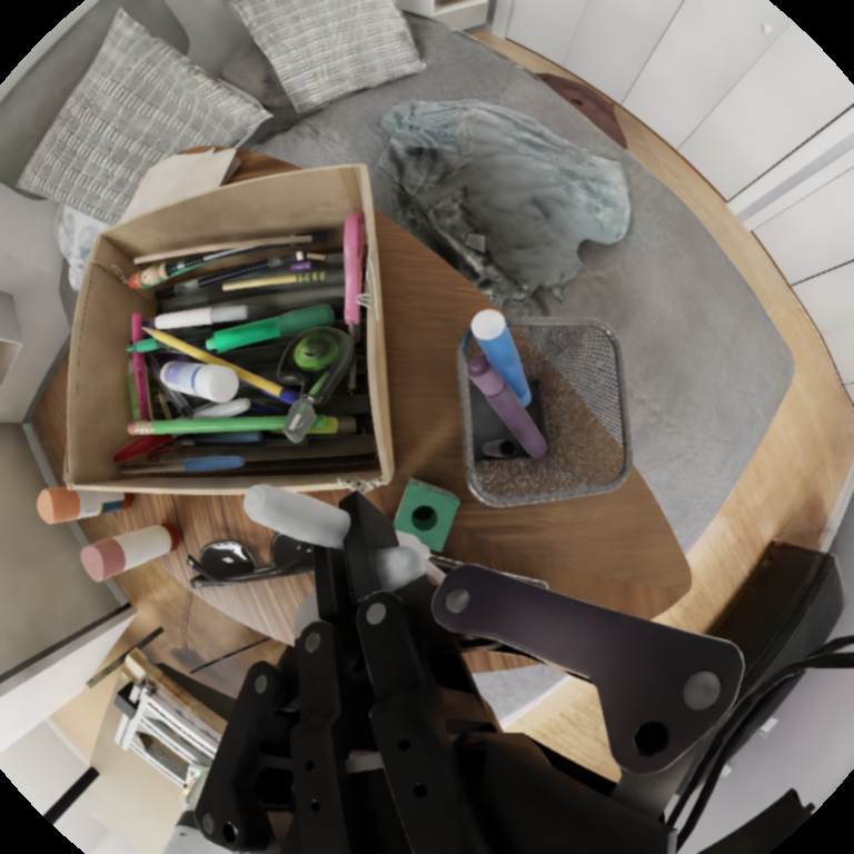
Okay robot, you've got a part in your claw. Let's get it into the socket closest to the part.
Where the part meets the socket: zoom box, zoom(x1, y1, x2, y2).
zoom(370, 470, 490, 590)
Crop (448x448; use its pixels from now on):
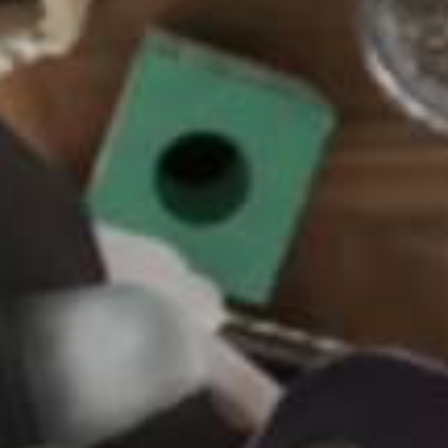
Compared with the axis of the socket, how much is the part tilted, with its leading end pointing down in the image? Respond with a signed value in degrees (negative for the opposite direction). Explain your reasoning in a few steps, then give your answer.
Leading end at (219, 317)
10 mm back along its center line: (190, 309)
If it were straight, that would be at (223, 340)
The difference has a component of 27.5 px up in the image
At about 8.01 px/mm, that's 27.5 / 8.01 = 3.4 mm
Its tail end leans asin(3.4 / 10) = 20° that way, so its leading end points down in the image
Answer: 20
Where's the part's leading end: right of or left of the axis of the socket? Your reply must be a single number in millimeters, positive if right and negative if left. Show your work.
Leading end at (219, 317), socket at (202, 179)
Gap along the axis ≈ 71.9 mm
Pushed straight in, it lands at (199, 205)
Its miss has a component of 3.0 px left
Scale that way ≈ 5.74 px/mm
Offset = 3.0 / 5.74 = 0.5 mm
Answer: -0.5
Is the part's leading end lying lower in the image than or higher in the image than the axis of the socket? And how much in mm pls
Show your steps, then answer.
Leading end at (219, 317), socket at (202, 179)
Gap along the axis ≈ 71.9 mm
Pushed straight in, it lands at (199, 205)
Its miss has a component of 26.9 px down in the image
Scale that way ≈ 5.58 px/mm
Offset = 26.9 / 5.58 = 4.8 mm
Answer: lower, 4.8 mm
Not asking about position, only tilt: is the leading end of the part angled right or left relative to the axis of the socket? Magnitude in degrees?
right, 23°
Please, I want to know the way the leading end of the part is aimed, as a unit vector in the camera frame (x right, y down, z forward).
[0.35, 0.40, 0.85]
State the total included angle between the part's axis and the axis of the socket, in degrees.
31°
